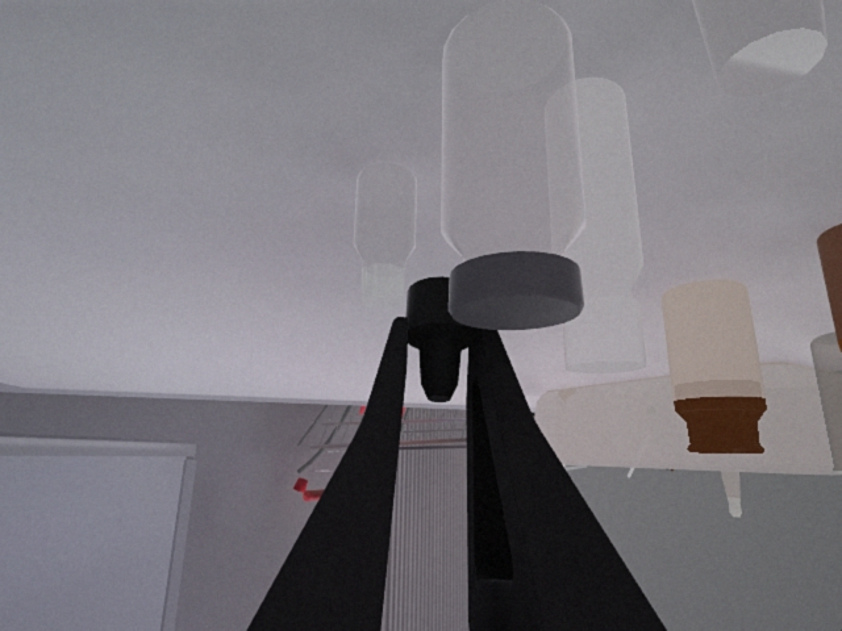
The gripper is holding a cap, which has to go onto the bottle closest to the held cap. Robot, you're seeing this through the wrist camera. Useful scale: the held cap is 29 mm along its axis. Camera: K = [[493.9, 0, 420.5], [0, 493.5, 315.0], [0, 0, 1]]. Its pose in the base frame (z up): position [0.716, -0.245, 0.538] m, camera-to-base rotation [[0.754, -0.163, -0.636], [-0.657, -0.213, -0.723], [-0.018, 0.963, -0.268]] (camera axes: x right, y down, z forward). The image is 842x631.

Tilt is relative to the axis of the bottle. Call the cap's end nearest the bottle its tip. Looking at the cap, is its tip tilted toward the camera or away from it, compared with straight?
away

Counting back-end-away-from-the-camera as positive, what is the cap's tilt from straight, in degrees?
-12 degrees

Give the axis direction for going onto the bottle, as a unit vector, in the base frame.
[0.00, 0.00, -1.00]

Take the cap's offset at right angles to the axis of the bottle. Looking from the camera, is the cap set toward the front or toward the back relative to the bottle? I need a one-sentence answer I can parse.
It is set toward the front.

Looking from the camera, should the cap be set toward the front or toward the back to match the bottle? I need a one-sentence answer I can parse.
It should be set toward the back.

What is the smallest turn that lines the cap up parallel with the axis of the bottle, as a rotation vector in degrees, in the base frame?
[9, -7, 0]

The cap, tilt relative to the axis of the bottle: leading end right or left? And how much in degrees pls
right, 1°

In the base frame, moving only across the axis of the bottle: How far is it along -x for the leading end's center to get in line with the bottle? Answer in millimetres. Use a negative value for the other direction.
26.5

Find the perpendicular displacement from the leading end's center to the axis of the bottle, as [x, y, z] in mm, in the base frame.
[-26.5, -4.0, 0.0]

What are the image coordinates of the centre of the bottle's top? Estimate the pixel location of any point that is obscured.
[382, 302]

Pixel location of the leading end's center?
[441, 294]

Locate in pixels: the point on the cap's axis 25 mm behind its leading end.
[440, 383]

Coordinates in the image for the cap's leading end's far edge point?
[438, 310]

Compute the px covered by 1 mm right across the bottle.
3.2

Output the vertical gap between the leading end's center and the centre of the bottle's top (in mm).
3.6 mm

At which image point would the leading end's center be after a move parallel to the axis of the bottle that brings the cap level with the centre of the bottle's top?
[441, 281]

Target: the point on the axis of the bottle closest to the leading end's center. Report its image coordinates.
[382, 313]
